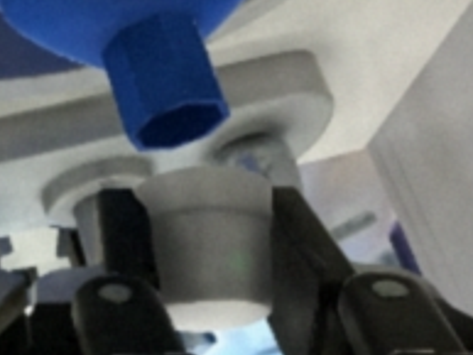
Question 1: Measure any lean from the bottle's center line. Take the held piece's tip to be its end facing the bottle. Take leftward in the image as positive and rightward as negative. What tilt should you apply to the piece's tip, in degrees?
14°
